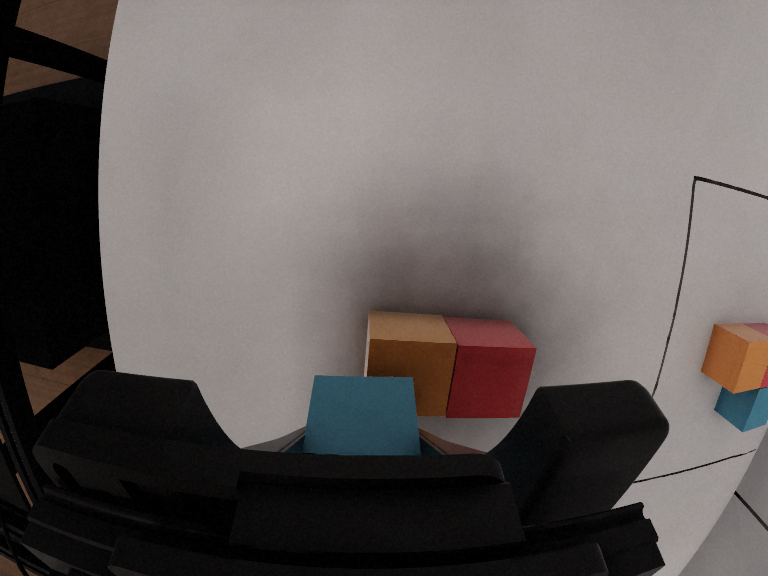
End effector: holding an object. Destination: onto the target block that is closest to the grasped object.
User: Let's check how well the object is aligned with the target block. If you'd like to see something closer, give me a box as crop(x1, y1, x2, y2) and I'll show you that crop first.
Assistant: crop(220, 240, 540, 560)
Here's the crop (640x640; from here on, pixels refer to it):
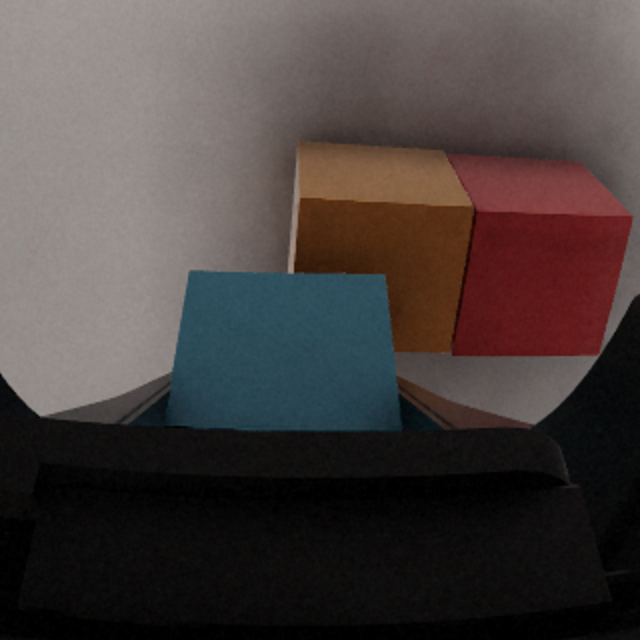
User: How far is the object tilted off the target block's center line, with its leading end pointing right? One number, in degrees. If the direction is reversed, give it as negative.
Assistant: +2
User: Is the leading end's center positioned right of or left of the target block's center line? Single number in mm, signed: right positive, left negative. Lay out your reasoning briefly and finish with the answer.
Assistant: Leading end at (286, 339), target block at (378, 280)
Gap along the axis ≈ 15.3 mm
Pushed straight on, it lands at (286, 304)
Its miss has a component of 93.8 px left
Scale that way ≈ 4.29 px/mm
Offset = 93.8 / 4.29 = 21.9 mm
Answer: -21.9
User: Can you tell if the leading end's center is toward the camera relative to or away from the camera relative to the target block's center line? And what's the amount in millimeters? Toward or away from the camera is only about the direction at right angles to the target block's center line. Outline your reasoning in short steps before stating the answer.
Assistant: Leading end at (286, 339), target block at (378, 280)
Gap along the axis ≈ 15.3 mm
Pushed straight on, it lands at (286, 304)
Its miss has a component of 14.4 px away from the camera
Scale that way ≈ 3.7 px/mm
Offset = 14.4 / 3.7 = 3.9 mm
Answer: away, 3.9 mm
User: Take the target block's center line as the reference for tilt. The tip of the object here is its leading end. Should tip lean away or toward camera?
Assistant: away
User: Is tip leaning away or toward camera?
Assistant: toward
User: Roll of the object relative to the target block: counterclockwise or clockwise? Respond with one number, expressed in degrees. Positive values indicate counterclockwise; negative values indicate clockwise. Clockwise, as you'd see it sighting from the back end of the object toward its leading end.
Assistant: +4
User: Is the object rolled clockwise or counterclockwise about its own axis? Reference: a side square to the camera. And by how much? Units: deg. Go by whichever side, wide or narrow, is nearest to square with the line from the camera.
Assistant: counterclockwise, 1°
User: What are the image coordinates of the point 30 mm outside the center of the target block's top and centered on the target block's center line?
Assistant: (393, 351)
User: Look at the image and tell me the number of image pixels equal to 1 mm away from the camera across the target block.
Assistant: 3.7
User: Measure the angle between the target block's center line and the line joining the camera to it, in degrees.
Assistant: 29°
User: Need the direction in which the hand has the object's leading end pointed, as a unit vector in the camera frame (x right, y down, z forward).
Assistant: [-0.02, -0.49, 0.87]
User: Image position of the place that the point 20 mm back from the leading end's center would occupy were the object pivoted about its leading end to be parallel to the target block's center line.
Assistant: (286, 393)
